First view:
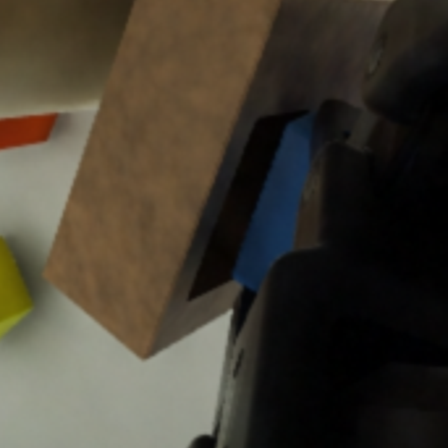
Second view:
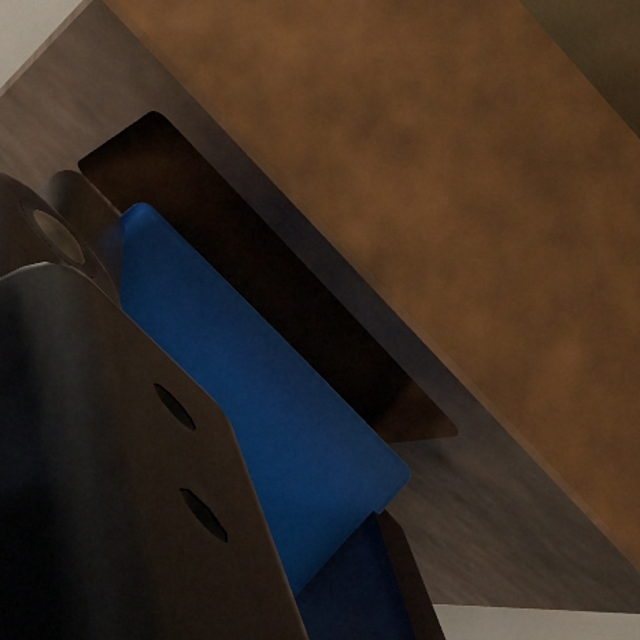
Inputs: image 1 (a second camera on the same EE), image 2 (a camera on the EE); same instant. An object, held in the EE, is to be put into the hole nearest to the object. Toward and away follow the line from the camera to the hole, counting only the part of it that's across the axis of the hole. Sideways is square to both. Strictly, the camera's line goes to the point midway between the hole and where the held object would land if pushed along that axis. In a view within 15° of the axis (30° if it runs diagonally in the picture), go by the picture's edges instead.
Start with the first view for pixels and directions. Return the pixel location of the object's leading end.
(277, 188)
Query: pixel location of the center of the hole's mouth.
(251, 201)
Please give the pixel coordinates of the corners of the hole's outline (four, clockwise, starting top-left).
(255, 118), (312, 107), (248, 271), (184, 305)
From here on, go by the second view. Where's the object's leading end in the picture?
(255, 345)
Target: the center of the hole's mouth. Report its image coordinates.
(261, 293)
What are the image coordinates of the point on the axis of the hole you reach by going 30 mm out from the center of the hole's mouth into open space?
(29, 554)
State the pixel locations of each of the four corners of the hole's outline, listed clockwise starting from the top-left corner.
(73, 164), (153, 103), (466, 434), (351, 450)
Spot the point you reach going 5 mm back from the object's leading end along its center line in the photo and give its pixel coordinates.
(217, 385)
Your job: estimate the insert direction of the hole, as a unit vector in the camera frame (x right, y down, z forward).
[0.62, -0.70, 0.35]
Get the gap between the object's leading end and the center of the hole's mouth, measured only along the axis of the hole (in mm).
2.3 mm
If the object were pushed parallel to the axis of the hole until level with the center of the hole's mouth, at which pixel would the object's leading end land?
(271, 327)
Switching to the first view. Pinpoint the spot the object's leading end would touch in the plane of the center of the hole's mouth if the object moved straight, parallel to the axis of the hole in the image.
(267, 182)
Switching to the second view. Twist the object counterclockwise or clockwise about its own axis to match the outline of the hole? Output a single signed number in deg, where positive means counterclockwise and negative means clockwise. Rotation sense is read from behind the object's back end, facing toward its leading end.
-4.6
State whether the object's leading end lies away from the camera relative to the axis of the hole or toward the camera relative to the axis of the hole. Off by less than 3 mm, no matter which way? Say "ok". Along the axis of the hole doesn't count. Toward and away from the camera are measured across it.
away
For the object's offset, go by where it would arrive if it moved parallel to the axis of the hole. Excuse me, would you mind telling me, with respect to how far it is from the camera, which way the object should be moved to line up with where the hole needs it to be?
Nearer the camera
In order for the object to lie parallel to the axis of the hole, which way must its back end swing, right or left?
right
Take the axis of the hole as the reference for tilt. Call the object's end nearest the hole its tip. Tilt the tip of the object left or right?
Left
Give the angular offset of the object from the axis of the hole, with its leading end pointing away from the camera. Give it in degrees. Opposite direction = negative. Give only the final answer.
-3.9
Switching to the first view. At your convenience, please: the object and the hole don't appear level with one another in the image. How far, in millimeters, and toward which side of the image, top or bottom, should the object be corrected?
Toward the bottom, 4.6 mm
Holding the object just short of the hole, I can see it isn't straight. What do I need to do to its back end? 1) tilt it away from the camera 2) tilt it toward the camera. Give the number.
2
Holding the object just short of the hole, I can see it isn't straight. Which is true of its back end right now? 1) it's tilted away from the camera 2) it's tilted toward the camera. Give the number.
1
